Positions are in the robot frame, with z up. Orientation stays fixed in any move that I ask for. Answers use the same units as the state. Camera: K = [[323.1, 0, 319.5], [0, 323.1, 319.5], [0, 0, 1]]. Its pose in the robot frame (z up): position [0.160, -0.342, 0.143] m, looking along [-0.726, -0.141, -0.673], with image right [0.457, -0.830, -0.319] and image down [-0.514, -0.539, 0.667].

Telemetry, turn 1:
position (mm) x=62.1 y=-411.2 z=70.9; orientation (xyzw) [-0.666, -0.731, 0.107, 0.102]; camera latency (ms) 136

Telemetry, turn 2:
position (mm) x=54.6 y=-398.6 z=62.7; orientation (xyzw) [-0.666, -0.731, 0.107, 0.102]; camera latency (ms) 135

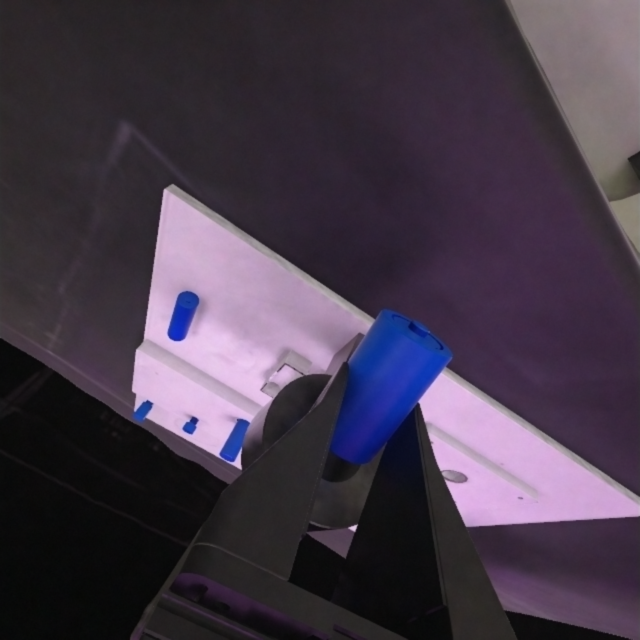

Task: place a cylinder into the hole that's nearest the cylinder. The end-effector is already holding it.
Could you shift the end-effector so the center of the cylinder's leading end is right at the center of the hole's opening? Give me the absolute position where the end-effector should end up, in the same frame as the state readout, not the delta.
x=47.1 y=-398.1 z=64.5
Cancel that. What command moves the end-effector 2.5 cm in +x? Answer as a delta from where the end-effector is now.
x=25.0 y=0.0 z=0.0
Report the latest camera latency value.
135 ms
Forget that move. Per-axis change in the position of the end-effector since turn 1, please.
x=-7.5 y=12.6 z=-8.2
